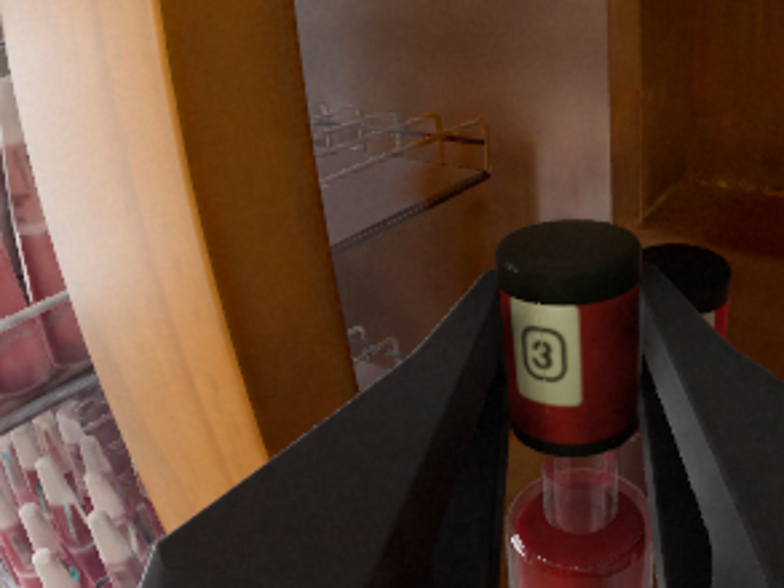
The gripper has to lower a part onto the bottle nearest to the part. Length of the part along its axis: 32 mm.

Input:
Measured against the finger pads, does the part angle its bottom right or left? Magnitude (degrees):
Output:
0°

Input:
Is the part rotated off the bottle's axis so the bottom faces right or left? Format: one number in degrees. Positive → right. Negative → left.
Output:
+1

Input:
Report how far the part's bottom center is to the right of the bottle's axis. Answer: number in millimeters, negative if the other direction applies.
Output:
-1

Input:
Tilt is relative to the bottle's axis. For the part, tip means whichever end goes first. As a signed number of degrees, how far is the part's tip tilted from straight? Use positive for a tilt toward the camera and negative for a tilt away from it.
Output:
+5°

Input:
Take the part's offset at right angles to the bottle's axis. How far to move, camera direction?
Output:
2 mm toward the camera.

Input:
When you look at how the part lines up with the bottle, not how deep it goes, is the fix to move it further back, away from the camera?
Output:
No

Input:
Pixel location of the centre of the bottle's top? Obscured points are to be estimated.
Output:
(579, 463)

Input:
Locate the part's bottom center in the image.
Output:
(575, 418)

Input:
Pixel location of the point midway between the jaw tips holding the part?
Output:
(570, 296)

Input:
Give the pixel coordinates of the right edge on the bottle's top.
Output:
(617, 462)

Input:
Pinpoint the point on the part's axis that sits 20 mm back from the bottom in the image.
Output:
(570, 312)

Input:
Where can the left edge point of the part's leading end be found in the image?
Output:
(510, 420)

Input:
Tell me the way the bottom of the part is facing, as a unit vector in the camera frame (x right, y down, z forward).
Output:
[0.06, 0.95, 0.31]

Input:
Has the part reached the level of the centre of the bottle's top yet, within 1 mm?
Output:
no

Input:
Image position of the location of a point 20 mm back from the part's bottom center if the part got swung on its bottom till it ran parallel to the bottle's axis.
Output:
(573, 317)

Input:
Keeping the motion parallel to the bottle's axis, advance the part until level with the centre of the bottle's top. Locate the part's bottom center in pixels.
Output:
(576, 456)

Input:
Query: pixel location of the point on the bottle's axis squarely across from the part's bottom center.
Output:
(579, 424)

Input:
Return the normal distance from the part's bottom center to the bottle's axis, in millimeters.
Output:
2
